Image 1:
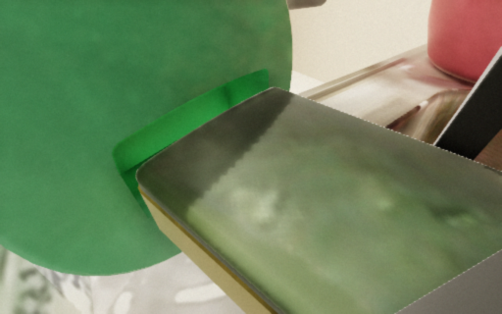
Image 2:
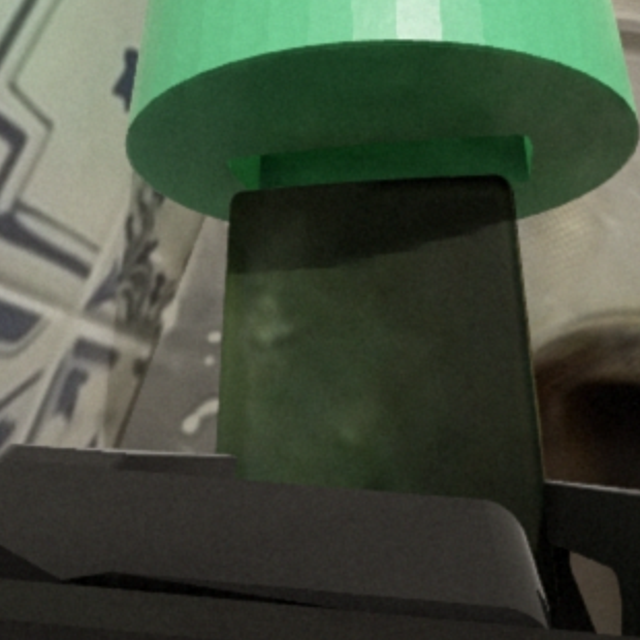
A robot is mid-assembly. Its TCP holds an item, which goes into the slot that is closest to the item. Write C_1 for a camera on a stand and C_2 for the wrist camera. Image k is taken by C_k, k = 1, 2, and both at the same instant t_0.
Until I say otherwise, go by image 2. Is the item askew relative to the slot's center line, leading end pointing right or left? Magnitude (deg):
left, 0.3 deg
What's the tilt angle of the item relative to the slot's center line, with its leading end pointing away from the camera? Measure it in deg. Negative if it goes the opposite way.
-4.5
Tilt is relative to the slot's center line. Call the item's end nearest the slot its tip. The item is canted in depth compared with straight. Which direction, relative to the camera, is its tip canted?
Toward the camera
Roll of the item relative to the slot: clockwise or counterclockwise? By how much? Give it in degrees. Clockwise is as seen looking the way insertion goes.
clockwise, 0.8 deg
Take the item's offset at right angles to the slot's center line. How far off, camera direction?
2 mm too far from the camera.
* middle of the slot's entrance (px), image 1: [216, 129]
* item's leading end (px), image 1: [221, 141]
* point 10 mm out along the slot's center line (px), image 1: [236, 138]
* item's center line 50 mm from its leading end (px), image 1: [350, 215]
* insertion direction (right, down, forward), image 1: [-0.80, -0.39, 0.46]
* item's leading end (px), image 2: [372, 190]
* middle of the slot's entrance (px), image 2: [381, 169]
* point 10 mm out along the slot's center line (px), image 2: [382, 208]
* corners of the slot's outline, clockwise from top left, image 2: [217, 156], [533, 130], [529, 180], [257, 201]
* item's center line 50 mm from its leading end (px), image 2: [379, 415]
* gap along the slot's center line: 0.005 m
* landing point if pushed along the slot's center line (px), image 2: [371, 172]
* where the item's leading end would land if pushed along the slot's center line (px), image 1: [212, 136]
